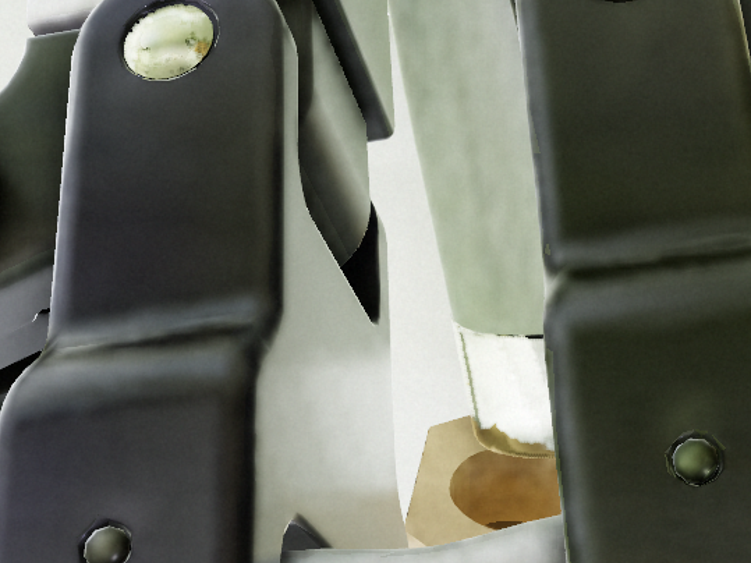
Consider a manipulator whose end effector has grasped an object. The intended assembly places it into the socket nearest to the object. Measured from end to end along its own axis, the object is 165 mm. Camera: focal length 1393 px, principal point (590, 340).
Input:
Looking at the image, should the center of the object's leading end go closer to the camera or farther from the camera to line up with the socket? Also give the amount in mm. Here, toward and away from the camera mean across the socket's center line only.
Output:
4.2 mm closer

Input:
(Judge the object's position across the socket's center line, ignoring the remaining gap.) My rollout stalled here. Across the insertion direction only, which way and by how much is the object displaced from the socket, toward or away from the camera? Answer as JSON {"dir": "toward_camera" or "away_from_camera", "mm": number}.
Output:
{"dir": "away_from_camera", "mm": 4.2}

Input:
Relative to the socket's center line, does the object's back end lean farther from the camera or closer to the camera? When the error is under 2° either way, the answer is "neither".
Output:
Farther

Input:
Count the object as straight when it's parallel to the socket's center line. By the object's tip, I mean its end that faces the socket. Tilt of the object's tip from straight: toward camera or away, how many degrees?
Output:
Toward, 14°

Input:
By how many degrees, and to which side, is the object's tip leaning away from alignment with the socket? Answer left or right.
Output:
10 degrees, right

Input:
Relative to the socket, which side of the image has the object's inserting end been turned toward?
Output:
Right

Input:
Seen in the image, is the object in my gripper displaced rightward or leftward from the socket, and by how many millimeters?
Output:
Rightward, 2.0 mm

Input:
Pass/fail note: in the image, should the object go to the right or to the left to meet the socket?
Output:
To the left

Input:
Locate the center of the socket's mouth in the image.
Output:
(527, 491)

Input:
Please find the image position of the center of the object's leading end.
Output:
(548, 436)

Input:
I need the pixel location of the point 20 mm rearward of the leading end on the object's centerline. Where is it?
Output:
(521, 282)

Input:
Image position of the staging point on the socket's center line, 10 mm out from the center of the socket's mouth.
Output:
(529, 435)

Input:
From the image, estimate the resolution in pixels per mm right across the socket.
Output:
9.2

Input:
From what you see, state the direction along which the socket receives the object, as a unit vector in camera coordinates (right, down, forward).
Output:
[-0.05, 0.66, 0.75]

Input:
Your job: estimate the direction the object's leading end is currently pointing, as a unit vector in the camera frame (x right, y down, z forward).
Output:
[0.12, 0.81, 0.57]

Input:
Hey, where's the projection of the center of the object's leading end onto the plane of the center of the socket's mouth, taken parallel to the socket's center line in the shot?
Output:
(547, 461)

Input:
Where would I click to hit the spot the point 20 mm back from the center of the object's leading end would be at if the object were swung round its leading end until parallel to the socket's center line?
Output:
(554, 313)
